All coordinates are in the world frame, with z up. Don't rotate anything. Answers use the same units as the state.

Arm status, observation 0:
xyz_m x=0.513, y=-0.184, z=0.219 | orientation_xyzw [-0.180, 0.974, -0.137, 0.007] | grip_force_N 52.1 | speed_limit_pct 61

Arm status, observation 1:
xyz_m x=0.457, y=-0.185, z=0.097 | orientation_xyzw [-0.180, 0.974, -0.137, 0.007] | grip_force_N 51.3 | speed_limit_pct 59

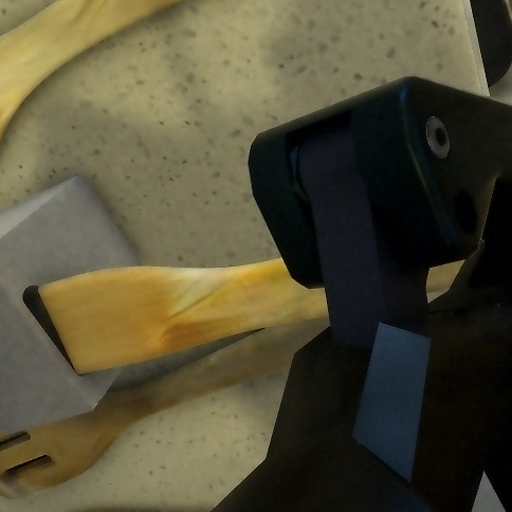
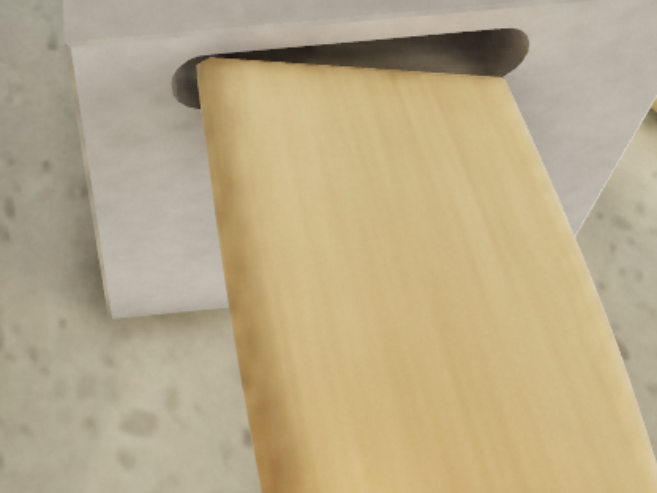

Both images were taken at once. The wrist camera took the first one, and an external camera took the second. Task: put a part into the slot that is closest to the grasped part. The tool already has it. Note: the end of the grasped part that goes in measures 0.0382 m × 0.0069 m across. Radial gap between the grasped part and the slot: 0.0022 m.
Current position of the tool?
x=0.457, y=-0.185, z=0.097
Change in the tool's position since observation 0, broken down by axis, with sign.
x=-0.056, y=-0.001, z=-0.122
